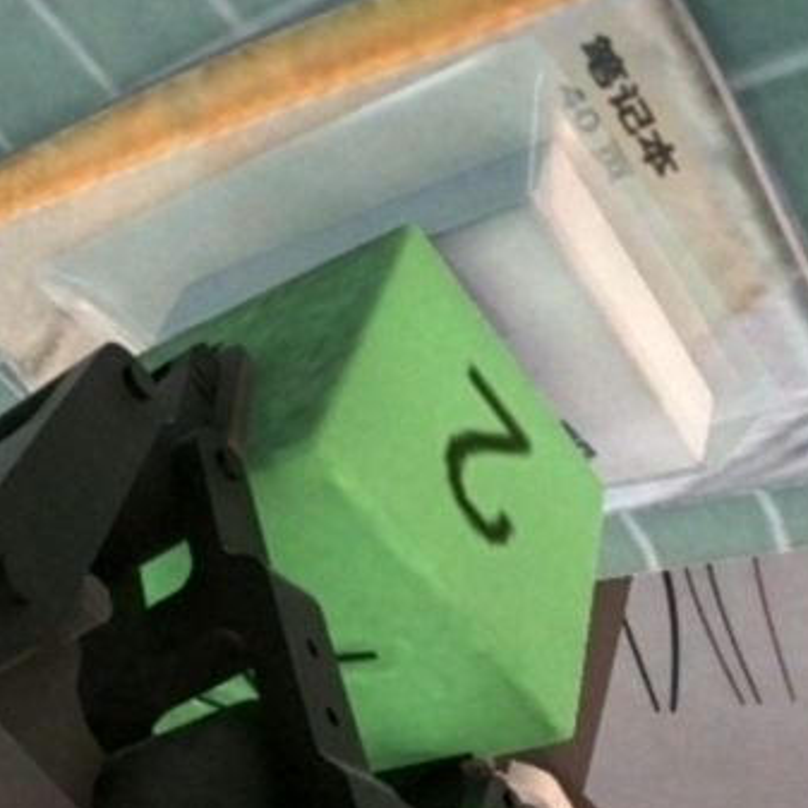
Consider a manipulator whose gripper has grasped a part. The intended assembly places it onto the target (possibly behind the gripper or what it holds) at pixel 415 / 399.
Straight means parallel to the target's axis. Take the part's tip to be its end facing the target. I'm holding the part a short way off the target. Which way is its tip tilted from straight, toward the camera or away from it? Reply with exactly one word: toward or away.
away
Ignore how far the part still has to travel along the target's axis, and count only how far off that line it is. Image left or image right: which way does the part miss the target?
Image left
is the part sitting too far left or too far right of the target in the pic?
too far left
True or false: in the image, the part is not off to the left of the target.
False
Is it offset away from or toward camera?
Toward
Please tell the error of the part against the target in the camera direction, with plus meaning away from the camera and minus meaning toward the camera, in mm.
-6 mm
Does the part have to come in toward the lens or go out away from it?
out
